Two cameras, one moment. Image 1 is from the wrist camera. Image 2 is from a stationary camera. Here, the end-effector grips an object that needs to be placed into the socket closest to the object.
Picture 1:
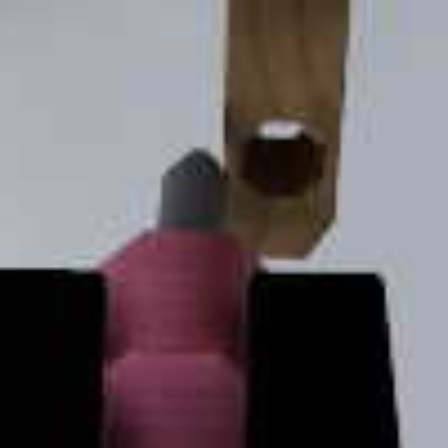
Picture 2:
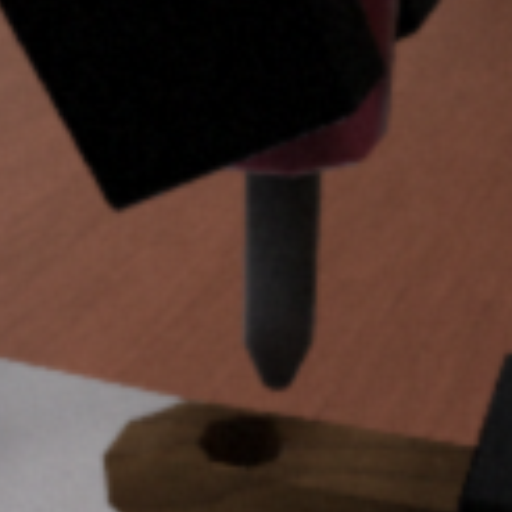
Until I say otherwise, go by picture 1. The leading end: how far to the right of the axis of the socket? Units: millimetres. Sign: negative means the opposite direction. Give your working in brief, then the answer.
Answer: Leading end at [199, 159], socket at [282, 159]
Gap along the axis ≈ 1.2 mm
Pushed straight in, it lands at [199, 151]
Its miss has a component of 82.6 px to the left
Scale that way ≈ 12.92 px/mm
Offset = 82.6 / 12.92 = 6.4 mm
Answer: -6.4

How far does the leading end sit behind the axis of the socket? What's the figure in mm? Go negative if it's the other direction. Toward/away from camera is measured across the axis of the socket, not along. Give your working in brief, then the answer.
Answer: Picture 1: leading end at [199, 159], socket at [282, 159]
Picture 2: leading end at [277, 386], socket at [244, 440]
Let g be the gap along the axis, d the offset away from picture 1's camera, and s the offset to the right in picture 1
s ≈ -6.4 mm
In picture 1 it looks -0.3 mm out along the axis: 0.52 g + 0.85 d + 0.04 s = -0.3
In picture 2 it looks 4.2 mm out along the axis: 0.83 g + 0.17 d - 0.53 s = 4.2
Solving: g = 1.1 mm, d = -0.7 mm
Answer: -0.7
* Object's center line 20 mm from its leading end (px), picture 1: [185, 315]
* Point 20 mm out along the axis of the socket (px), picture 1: [288, 315]
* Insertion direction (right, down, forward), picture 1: [-0.01, -0.58, 0.81]
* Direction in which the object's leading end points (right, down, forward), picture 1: [0.01, -0.57, 0.82]
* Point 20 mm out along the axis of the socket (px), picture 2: [241, 183]
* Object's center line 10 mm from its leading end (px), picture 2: [280, 267]
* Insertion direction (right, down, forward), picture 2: [0.06, 0.81, 0.59]
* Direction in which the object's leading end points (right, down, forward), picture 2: [0.04, 0.82, 0.57]
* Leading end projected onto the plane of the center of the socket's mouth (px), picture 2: [277, 398]
